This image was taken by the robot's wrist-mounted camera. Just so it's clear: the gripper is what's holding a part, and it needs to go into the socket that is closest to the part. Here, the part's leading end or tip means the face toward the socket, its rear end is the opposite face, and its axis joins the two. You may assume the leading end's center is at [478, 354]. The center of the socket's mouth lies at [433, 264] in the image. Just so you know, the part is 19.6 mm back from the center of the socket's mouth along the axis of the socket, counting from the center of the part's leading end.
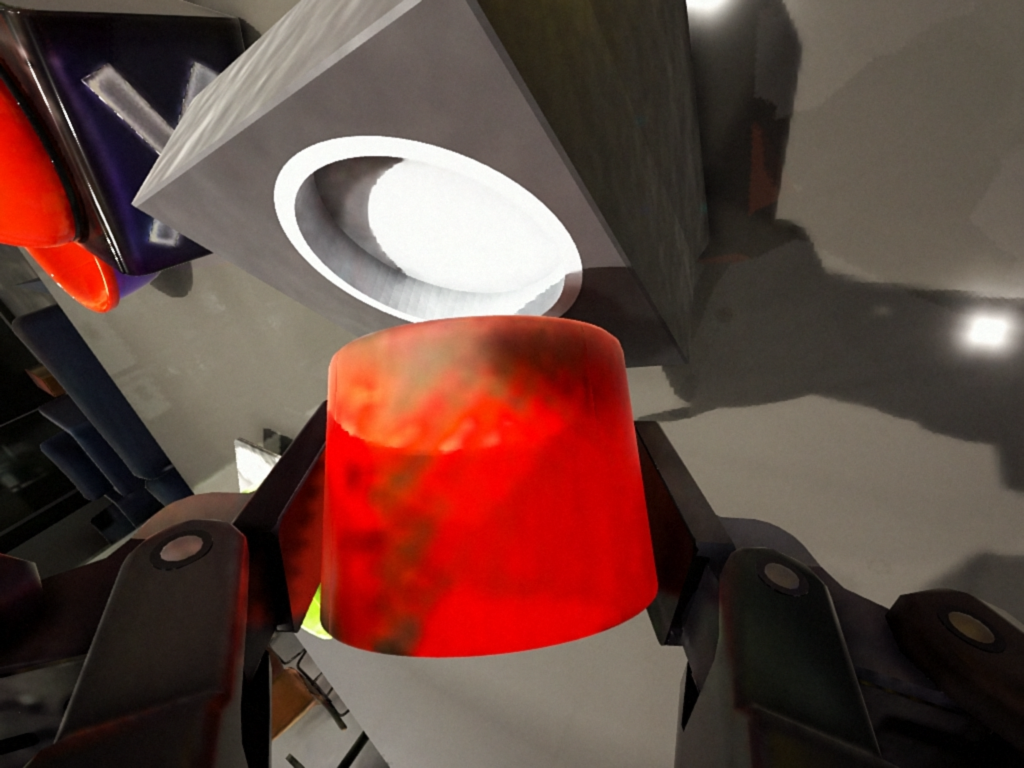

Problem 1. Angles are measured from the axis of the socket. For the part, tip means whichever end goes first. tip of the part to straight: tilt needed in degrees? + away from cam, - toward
+7.3°
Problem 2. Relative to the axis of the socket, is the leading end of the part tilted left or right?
left
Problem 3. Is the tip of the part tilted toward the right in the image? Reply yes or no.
no
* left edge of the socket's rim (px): [296, 223]
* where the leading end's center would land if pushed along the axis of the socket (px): [498, 269]
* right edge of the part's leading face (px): [606, 351]
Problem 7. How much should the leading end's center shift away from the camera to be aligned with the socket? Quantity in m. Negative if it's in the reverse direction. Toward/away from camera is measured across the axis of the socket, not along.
0.005
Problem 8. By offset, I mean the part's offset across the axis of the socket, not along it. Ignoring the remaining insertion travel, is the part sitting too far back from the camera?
No.
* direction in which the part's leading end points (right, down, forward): [-0.08, -0.98, 0.16]
